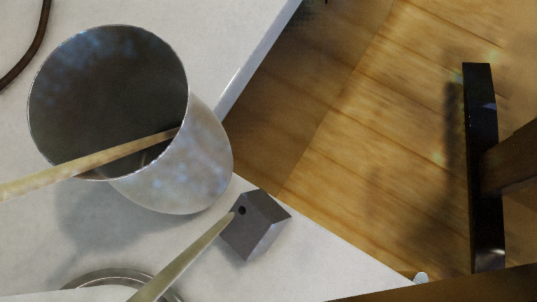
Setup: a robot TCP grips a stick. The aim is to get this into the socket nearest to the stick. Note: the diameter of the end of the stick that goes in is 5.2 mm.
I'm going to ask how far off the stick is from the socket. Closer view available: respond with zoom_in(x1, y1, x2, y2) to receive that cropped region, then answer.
zoom_in(170, 160, 270, 260)
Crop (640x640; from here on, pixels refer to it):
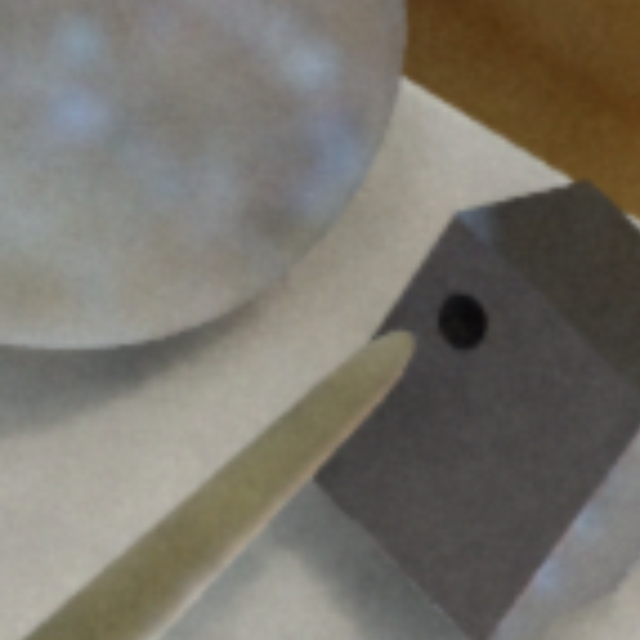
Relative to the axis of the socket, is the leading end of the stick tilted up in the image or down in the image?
Up
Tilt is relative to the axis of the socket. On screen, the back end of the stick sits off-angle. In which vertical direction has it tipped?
Down
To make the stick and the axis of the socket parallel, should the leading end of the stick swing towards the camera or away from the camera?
Towards
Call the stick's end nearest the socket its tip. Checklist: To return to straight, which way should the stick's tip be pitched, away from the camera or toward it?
The tip should be pitched 23° toward the camera.
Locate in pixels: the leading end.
(403, 341)
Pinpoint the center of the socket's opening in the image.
(462, 321)
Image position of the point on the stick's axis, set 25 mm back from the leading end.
(359, 383)
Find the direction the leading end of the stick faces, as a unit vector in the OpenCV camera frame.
[0.09, -0.03, 1.00]
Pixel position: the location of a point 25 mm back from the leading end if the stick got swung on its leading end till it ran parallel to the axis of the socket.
(262, 384)
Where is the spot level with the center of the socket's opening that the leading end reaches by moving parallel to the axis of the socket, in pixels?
(465, 322)
